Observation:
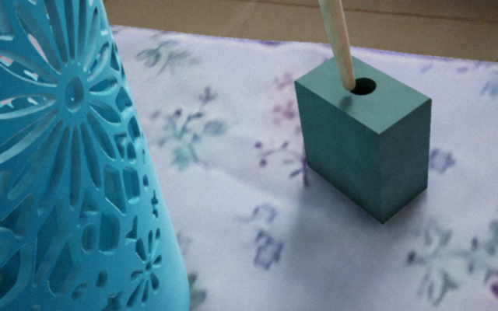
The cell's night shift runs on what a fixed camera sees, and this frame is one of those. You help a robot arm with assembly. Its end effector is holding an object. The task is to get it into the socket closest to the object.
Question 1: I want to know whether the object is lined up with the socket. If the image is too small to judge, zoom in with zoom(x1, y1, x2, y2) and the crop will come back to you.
zoom(270, 0, 410, 140)
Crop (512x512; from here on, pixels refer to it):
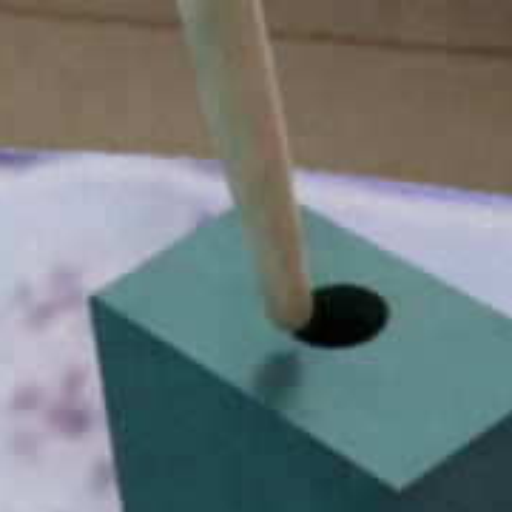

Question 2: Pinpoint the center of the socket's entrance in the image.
(337, 316)

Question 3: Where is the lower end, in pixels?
(292, 321)

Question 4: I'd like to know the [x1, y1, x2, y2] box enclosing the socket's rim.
[286, 284, 388, 348]

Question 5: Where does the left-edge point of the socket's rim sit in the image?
(286, 320)

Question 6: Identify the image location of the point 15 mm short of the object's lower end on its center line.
(256, 165)

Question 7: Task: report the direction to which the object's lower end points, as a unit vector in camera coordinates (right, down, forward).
[0.29, 0.72, 0.63]

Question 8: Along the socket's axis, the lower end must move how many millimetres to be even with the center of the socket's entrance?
2.1 mm

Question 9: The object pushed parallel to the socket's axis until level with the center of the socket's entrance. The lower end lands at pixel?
(293, 341)

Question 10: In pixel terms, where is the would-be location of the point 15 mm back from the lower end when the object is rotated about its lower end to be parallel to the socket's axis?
(280, 166)

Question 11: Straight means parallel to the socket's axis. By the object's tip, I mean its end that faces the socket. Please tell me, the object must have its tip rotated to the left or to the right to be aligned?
To the left.

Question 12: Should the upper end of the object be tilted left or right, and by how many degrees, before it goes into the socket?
Right, 7 degrees

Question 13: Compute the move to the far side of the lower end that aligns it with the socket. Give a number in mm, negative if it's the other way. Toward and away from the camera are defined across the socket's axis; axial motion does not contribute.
2.7

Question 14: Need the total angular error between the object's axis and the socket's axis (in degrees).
7°
